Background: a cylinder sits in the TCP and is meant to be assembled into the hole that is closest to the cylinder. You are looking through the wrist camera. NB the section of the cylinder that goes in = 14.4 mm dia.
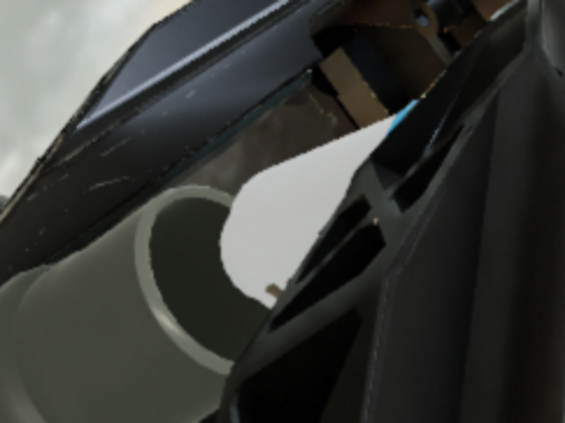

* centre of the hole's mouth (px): (225, 275)
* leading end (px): (262, 250)
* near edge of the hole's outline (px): (172, 314)
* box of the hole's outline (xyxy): [150, 193, 296, 361]
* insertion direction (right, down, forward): [-0.68, 0.55, 0.48]
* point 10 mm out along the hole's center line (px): (288, 229)
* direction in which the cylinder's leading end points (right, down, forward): [-0.62, 0.34, 0.71]
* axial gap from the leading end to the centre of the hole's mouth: 4 mm
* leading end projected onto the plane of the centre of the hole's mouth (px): (235, 270)
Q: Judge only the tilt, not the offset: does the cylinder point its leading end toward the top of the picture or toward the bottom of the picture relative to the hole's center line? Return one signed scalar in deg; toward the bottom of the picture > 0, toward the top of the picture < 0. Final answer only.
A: -9
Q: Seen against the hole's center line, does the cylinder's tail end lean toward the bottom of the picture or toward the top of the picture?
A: down
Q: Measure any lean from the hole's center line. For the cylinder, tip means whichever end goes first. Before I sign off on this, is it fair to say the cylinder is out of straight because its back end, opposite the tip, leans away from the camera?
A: No
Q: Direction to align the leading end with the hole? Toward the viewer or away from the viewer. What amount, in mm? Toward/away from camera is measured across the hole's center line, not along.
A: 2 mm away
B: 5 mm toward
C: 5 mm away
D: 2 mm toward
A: D
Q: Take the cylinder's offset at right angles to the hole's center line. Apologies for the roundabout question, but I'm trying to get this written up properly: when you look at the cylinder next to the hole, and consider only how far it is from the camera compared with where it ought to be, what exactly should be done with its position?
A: Move it closer to the camera
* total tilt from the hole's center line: 18 degrees
